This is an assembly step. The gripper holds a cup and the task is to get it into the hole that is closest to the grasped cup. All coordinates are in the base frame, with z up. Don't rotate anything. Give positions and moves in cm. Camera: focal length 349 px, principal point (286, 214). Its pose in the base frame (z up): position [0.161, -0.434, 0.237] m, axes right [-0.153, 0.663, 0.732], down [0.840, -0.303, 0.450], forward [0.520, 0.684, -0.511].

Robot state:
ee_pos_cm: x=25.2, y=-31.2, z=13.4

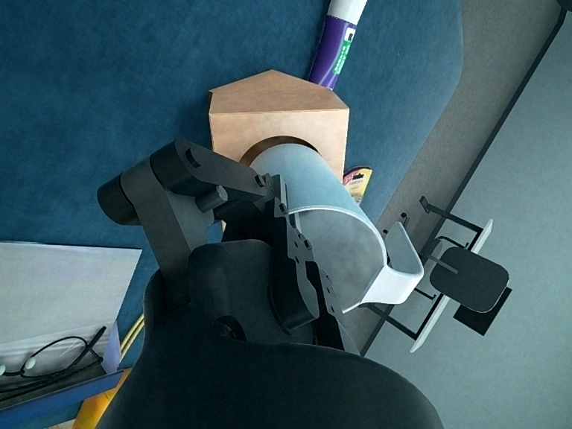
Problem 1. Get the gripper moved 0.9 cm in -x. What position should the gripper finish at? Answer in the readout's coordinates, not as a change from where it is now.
x=24.3, y=-31.2, z=13.4
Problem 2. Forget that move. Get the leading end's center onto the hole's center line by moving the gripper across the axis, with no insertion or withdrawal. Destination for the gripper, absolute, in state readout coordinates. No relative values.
x=25.0, y=-31.6, z=13.1
